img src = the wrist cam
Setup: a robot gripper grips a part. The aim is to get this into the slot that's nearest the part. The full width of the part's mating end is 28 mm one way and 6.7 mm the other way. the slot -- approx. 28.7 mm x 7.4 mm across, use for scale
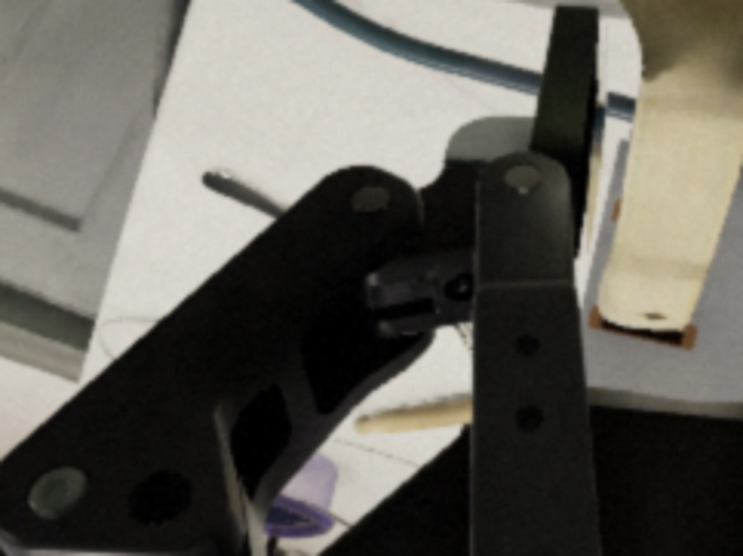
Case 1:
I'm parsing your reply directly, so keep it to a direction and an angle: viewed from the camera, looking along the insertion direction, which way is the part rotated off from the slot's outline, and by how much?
counterclockwise 7°
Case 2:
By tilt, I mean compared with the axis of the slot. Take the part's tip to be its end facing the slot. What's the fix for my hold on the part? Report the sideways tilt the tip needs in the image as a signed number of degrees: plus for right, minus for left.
2°
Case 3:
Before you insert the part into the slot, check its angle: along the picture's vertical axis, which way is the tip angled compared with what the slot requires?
Down
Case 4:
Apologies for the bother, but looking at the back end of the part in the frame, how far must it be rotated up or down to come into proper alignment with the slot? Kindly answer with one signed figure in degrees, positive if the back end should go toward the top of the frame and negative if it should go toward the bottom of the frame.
-9°
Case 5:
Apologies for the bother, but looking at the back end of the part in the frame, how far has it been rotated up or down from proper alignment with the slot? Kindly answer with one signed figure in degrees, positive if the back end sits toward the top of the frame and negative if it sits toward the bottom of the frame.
+9°
